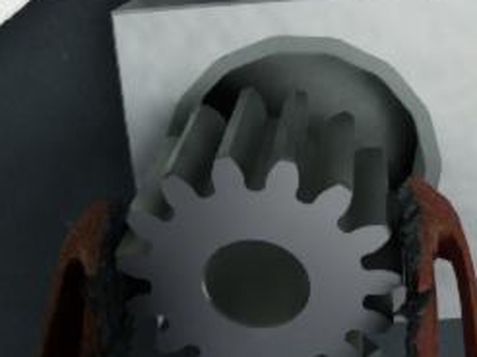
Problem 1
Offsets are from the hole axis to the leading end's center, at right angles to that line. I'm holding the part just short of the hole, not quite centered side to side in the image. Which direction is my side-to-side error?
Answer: Leftward.
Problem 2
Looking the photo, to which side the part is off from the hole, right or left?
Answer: Left
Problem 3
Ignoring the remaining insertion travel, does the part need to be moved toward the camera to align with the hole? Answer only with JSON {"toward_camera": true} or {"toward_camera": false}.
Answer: {"toward_camera": true}
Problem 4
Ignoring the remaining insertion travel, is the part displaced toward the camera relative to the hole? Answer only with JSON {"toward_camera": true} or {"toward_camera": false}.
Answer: {"toward_camera": false}
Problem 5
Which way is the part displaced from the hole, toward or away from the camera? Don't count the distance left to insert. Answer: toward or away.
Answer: away
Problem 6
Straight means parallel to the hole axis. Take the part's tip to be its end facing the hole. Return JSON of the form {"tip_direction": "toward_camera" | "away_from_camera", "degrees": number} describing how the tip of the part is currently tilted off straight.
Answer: {"tip_direction": "toward_camera", "degrees": 7}
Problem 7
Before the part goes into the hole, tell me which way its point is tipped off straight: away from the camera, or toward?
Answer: Toward
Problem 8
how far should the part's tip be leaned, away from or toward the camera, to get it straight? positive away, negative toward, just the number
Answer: +7°
